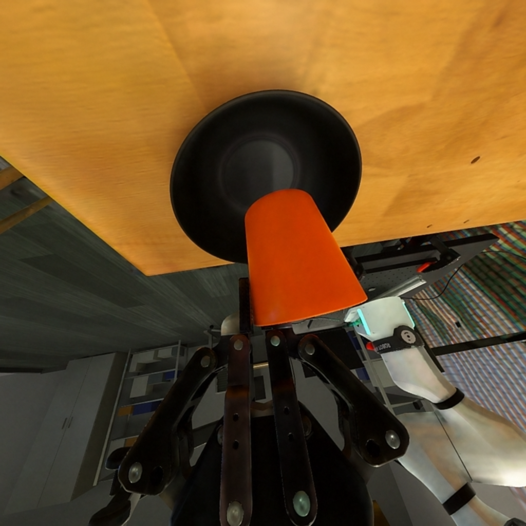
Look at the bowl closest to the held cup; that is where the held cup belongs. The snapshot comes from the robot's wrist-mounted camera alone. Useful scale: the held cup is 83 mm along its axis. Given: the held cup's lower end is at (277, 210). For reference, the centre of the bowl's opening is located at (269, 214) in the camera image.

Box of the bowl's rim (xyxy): [173, 94, 359, 264]
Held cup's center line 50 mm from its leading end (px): (294, 267)
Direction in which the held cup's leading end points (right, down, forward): [-0.24, -0.94, 0.24]
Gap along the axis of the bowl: 16.3 mm
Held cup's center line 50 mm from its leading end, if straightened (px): (292, 258)
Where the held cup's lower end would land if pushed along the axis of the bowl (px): (273, 198)
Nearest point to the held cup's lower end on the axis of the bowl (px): (272, 225)
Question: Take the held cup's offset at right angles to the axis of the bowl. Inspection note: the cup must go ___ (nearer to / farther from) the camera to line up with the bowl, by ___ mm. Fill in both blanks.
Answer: Farther from, 15.4 mm
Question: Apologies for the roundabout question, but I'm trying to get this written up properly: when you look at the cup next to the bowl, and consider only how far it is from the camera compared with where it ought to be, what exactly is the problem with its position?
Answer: It's too close to the camera
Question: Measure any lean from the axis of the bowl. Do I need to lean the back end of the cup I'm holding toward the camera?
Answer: Yes.
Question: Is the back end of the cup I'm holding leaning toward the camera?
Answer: No.
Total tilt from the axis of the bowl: 20°
